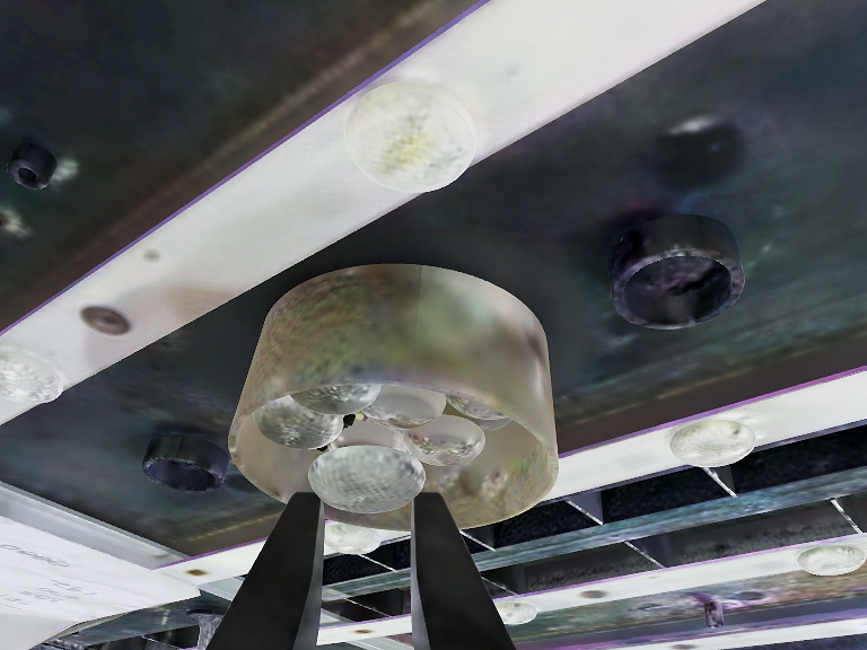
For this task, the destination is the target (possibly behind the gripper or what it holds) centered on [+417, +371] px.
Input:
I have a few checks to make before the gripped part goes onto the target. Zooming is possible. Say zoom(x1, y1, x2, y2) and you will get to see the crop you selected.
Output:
zoom(220, 290, 500, 570)
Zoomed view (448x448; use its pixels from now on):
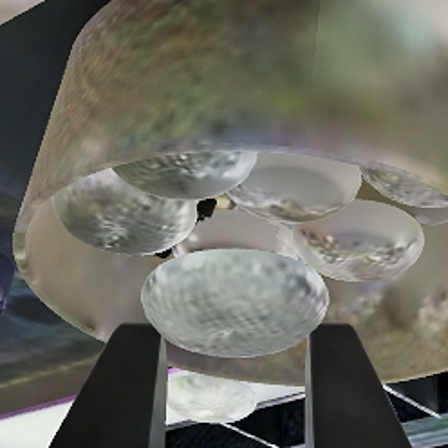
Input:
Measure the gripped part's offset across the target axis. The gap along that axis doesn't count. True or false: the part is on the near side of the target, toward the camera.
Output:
True
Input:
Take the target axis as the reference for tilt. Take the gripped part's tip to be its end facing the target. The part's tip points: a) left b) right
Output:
a
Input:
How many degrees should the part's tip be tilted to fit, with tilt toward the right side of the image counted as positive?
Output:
5°
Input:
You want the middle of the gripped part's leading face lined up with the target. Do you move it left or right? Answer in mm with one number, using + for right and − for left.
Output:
6
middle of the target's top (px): (316, 129)
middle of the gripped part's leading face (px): (235, 289)
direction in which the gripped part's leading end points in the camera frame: [-0.02, -0.81, 0.59]
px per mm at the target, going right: 10.2
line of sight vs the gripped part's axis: 65 deg
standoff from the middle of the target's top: 20 mm
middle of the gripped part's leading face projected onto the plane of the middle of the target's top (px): (260, 96)
